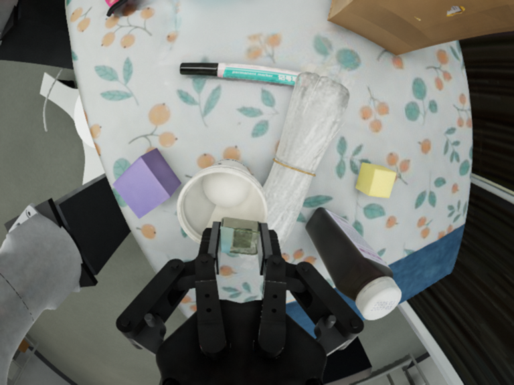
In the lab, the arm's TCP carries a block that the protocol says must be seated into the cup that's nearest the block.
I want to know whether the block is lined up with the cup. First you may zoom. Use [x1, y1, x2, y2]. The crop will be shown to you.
[130, 130, 310, 310]
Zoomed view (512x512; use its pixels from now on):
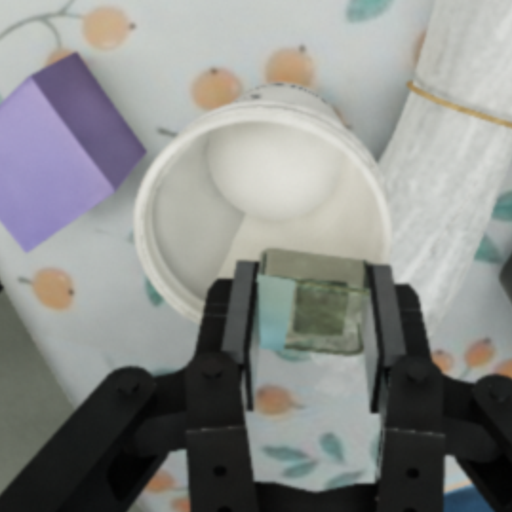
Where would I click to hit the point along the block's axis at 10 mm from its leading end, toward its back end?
(313,310)
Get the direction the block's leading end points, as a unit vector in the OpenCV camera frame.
[-0.05, -0.49, 0.87]
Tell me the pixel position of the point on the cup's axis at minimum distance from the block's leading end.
(261,246)
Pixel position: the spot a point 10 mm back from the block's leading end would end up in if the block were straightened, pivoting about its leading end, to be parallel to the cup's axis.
(313,305)
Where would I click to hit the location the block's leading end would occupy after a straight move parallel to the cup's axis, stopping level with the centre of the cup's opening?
(313,280)
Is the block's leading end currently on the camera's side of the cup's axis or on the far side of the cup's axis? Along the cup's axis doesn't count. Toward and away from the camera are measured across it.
far side
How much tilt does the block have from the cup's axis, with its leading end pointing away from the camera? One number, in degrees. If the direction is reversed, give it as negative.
-10
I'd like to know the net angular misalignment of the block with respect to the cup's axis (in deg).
10
